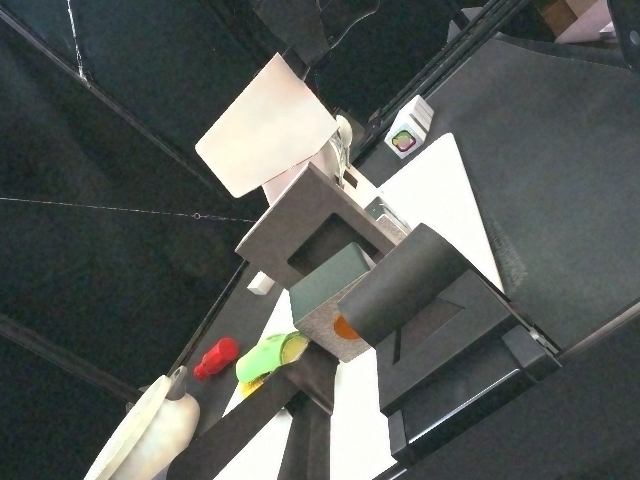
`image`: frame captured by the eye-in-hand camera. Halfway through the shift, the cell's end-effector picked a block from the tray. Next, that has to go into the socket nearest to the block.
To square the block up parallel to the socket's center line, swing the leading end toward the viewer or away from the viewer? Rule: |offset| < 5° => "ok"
away

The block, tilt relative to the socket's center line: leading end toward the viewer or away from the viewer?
toward

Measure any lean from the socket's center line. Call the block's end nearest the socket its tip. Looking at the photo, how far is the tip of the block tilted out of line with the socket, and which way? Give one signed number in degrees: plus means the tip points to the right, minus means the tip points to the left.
-11°

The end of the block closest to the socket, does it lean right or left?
It leans left.

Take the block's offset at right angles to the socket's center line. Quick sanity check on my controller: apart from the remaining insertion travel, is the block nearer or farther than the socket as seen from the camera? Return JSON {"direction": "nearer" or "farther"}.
{"direction": "farther"}

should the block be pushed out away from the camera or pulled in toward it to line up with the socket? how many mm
pulled in toward the camera, 1.2 mm

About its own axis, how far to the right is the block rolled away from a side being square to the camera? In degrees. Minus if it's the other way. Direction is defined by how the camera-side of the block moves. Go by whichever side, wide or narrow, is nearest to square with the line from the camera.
-20

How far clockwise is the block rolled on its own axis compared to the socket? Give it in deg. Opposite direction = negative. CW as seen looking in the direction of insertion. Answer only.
+9

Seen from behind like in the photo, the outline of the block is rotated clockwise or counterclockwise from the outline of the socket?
clockwise
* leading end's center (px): (343,286)
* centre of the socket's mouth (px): (335,259)
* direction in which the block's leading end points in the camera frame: [-0.19, -0.52, 0.83]
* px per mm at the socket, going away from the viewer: 1.7
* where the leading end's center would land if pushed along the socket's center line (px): (340,261)
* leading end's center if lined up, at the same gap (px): (337,285)
